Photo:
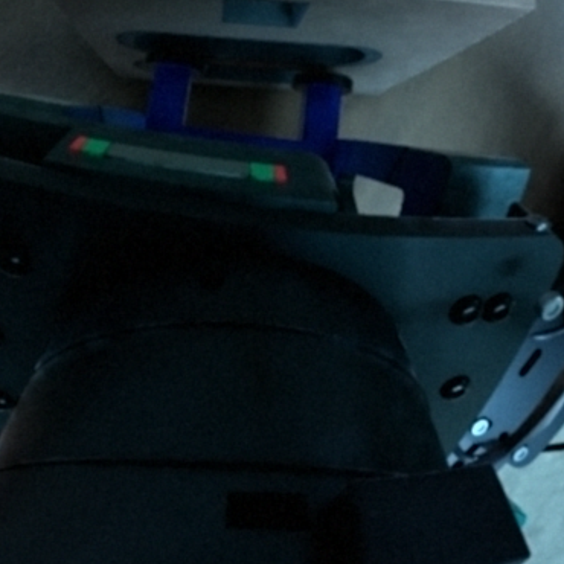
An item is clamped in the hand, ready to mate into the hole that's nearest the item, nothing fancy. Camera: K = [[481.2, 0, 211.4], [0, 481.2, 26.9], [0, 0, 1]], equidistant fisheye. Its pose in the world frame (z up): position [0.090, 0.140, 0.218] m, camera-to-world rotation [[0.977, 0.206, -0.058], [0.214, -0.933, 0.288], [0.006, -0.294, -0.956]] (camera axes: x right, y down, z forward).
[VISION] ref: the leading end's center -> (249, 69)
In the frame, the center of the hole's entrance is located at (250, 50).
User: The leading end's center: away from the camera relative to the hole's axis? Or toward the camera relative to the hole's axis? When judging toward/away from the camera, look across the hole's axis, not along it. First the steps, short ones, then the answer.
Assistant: Leading end at (249, 69), hole at (250, 50)
Gap along the axis ≈ 3.7 mm
Pushed straight in, it lands at (250, 59)
Its miss has a component of 8.8 px away from the camera
Scale that way ≈ 0.72 px/mm
Offset = 8.8 / 0.72 = 12.2 mm
Answer: Away

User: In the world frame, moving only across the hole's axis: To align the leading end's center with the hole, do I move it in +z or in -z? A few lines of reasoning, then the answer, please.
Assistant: Move right ≈ -0.1 mm, along [0.99, 0.14, 0.07]
Move away from the camera ≈ -12.3 mm, along [0.07, 0.01, -1.00]
z: -0.1 × 0.07 + -12.3 × -1.0 = 12.3 mm
Answer: +z

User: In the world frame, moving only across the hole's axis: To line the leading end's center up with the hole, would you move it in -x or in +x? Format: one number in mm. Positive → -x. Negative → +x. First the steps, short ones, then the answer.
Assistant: Move right ≈ -0.1 mm, along [0.99, 0.14, 0.07]
Move away from the camera ≈ -12.3 mm, along [0.07, 0.01, -1.00]
x: -0.1 × 0.99 + -12.3 × 0.07 = -1.0 mm
Answer: +1.0

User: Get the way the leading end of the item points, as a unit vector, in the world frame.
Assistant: [-0.08, 1.00, 0.00]

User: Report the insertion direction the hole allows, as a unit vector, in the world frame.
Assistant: [-0.14, 0.99, 0.00]

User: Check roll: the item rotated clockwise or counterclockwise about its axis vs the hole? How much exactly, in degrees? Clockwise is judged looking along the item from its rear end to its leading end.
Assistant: 0°

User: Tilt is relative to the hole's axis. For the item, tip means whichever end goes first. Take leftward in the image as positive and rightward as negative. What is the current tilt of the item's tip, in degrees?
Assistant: -4°

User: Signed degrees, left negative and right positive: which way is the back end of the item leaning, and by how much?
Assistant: -4°

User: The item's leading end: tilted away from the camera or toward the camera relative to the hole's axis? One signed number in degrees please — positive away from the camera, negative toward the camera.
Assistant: 0

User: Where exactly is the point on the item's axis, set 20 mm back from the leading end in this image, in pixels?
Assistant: (242, 126)

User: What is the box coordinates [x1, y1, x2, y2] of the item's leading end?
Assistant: [145, 50, 352, 85]

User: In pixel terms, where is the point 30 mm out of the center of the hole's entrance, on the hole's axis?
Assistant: (244, 142)

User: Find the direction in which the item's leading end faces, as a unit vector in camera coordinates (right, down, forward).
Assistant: [0.14, -0.95, 0.29]

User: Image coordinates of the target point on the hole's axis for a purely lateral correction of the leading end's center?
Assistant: (249, 61)

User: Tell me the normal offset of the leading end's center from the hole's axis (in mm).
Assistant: 12.3 mm
